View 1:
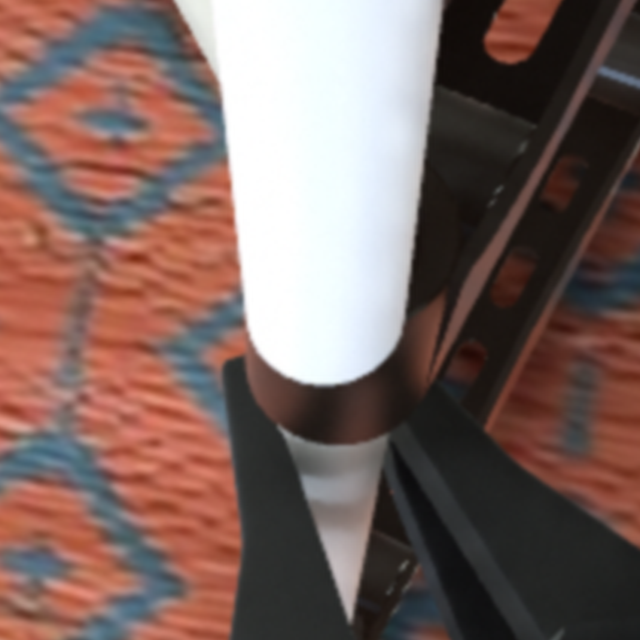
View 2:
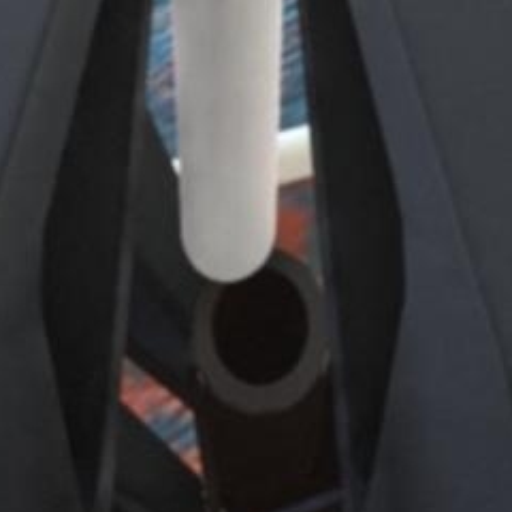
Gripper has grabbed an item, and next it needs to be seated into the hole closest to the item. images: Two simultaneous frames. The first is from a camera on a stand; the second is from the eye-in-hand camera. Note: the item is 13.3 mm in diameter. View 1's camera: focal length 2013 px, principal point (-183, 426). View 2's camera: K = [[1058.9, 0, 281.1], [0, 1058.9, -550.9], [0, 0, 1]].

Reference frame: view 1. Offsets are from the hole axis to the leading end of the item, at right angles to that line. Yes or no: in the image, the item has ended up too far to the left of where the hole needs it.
Yes

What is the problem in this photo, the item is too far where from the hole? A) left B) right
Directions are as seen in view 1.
A

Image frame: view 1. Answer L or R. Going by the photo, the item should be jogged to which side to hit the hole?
R

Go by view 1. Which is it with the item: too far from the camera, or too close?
Too close to the camera, 10.1 mm.

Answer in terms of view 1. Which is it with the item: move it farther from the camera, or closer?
Move it farther from the camera, 10.1 mm.

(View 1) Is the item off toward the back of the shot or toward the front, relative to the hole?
Toward the front
